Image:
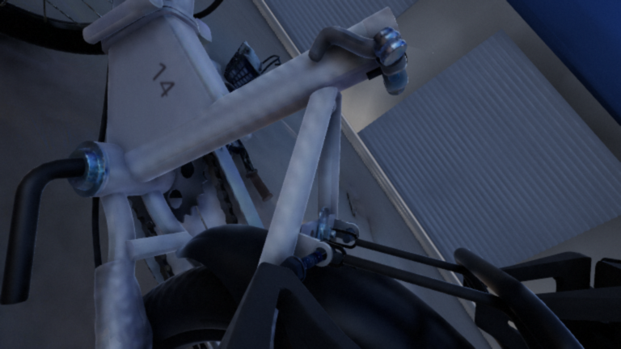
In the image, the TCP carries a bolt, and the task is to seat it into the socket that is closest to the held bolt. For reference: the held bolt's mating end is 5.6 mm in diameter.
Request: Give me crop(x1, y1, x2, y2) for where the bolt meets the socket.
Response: crop(260, 200, 360, 300)
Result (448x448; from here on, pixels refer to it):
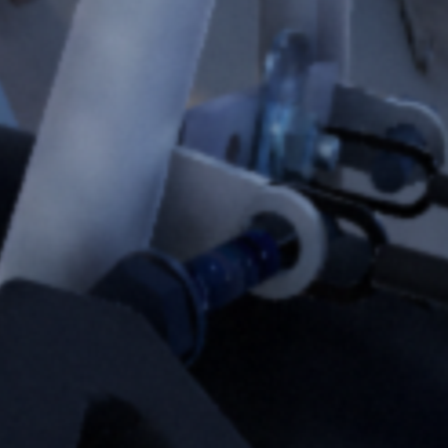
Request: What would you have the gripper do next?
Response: Swing the bolt's tail end 17° right and 6° toward the top of the picture, pivoting on its leading end. Then slide it straight in.
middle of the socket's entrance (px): (269, 244)
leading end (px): (258, 254)
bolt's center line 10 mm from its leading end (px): (202, 284)
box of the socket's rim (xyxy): [239, 212, 300, 277]
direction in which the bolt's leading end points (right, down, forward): [0.60, -0.07, 0.80]
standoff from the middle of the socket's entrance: 3 mm
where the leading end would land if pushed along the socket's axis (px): (268, 246)
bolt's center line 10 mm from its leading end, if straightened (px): (227, 278)
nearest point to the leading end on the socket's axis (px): (259, 252)
